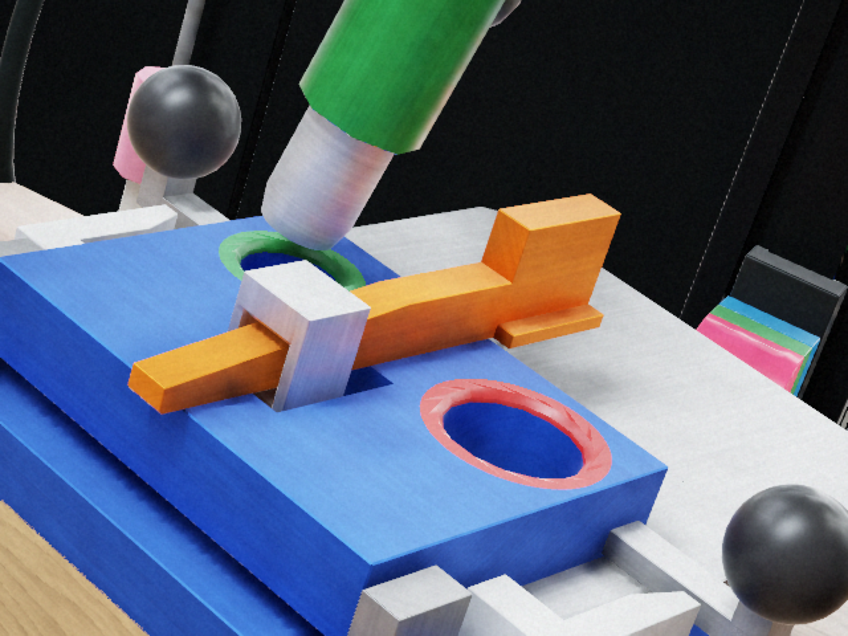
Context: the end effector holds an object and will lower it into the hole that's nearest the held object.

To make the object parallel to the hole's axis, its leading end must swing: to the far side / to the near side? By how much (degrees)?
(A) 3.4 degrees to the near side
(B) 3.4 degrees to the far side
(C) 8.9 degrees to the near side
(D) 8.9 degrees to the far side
B
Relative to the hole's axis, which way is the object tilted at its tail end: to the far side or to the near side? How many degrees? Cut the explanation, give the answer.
far side, 3.4 degrees
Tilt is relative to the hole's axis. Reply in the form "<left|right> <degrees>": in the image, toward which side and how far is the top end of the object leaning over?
right 12.2
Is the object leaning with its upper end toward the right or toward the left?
Its upper end is leaning toward the right.
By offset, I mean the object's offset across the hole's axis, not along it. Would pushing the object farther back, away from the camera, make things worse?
Yes
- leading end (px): [296, 228]
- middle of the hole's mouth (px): [292, 268]
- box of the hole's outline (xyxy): [238, 240, 346, 296]
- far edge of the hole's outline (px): [299, 245]
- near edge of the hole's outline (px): [285, 291]
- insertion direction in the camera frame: [-0.28, 0.86, 0.43]
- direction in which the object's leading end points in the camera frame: [-0.48, 0.80, 0.36]
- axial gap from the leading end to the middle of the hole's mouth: 6 mm
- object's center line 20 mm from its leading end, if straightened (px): [326, 127]
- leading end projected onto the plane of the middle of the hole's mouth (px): [287, 257]
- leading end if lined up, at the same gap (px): [301, 238]
